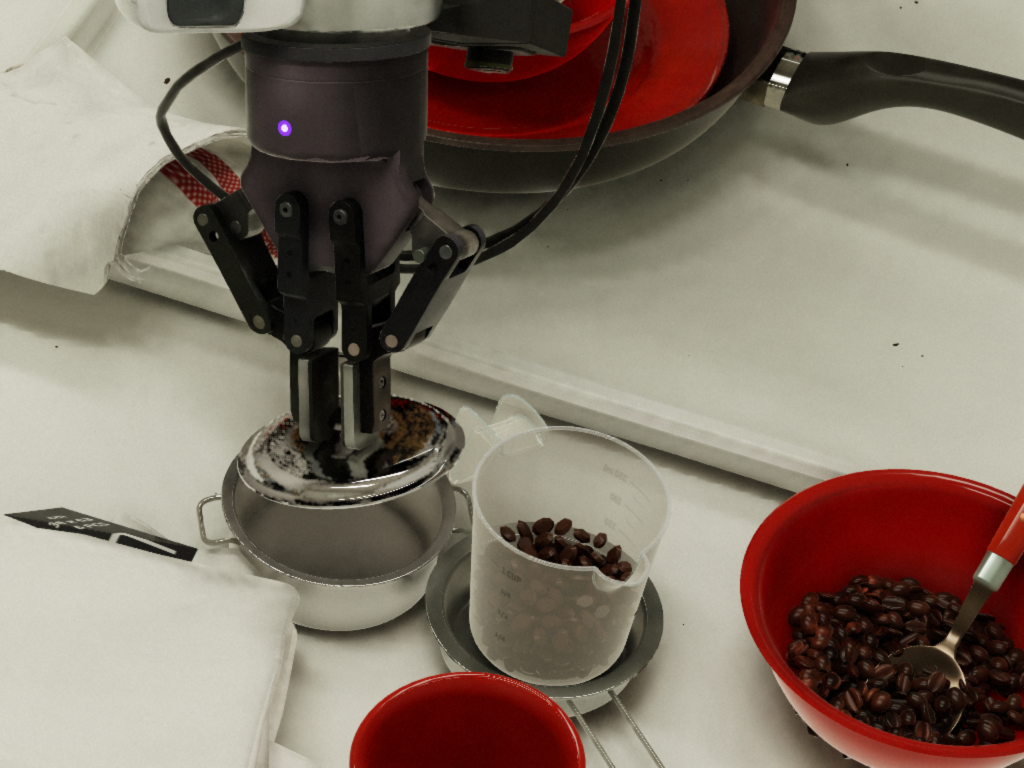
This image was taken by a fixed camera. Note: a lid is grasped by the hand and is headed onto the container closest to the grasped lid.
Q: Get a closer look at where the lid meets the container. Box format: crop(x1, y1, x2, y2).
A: crop(20, 230, 510, 720)
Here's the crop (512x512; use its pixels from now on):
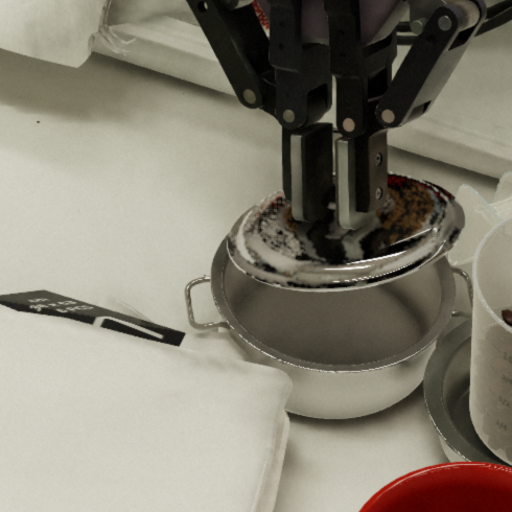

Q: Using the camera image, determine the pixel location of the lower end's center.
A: (346, 232)

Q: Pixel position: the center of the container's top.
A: (333, 282)

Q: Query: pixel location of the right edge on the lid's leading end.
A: (465, 223)

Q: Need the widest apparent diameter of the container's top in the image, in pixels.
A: 247

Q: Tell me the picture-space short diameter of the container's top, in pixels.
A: 174

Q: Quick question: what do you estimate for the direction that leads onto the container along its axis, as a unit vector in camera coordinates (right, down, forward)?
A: [-0.12, 0.72, 0.68]

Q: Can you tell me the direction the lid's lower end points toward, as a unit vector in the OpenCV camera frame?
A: [0.10, 0.88, 0.46]

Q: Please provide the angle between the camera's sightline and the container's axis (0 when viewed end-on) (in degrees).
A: 45

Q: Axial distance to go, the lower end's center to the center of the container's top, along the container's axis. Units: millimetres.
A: 20.8 mm

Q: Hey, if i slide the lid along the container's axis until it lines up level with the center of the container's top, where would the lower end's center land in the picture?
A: (341, 268)

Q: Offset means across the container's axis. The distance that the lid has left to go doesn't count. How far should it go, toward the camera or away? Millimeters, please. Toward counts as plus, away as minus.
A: +8.7 mm

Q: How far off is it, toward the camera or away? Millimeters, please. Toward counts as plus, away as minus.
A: -8.7 mm

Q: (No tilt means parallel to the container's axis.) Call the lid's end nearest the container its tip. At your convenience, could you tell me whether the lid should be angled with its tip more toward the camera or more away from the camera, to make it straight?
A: Away

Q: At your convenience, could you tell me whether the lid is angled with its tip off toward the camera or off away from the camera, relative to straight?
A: Toward

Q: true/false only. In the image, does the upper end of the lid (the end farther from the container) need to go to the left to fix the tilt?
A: false

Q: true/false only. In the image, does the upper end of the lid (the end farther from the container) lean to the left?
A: true
